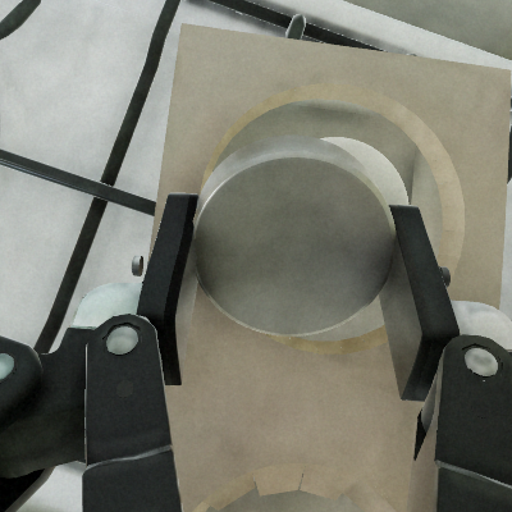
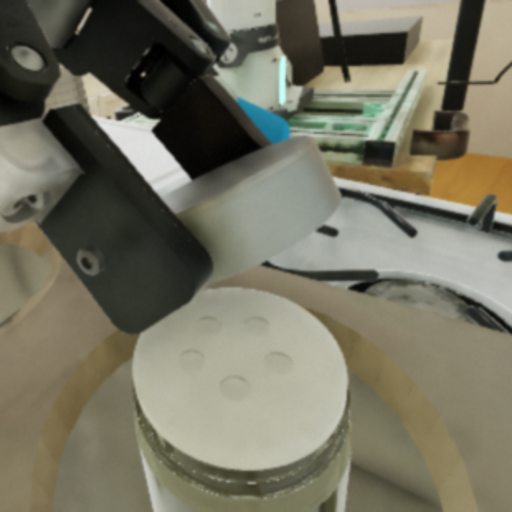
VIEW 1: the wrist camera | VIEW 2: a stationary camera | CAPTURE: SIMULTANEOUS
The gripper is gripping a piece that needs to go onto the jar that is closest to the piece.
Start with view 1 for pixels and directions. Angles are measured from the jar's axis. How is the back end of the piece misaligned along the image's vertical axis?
Tilted down

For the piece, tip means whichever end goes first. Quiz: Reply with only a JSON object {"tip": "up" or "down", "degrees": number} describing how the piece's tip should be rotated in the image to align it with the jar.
{"tip": "down", "degrees": 27}

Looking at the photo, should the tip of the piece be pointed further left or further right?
It should be pointed further left.

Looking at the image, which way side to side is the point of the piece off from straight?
Right

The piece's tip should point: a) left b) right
a

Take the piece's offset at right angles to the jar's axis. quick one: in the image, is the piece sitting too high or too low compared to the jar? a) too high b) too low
b

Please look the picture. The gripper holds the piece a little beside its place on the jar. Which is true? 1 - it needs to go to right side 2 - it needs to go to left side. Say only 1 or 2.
1
